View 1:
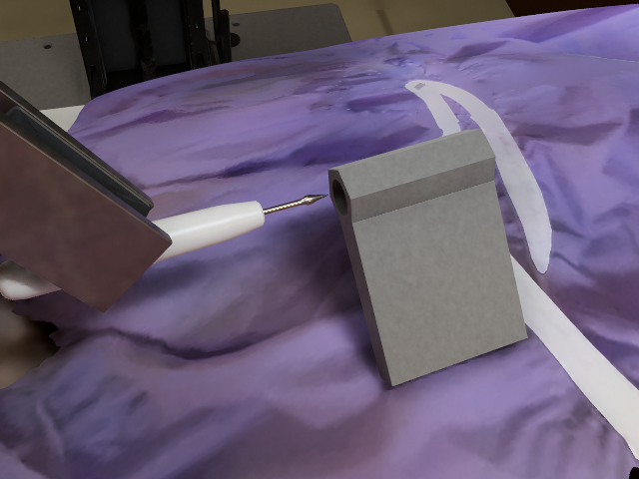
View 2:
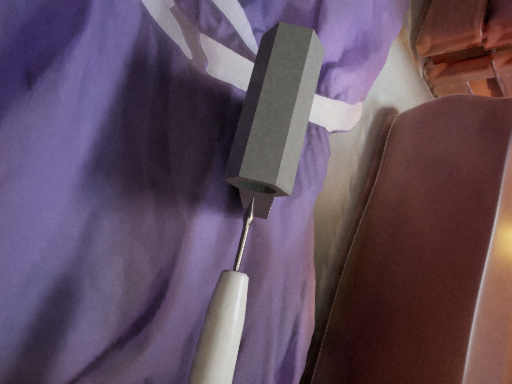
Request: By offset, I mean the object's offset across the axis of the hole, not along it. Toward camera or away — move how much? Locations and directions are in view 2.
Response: 1.7 mm away from the camera.
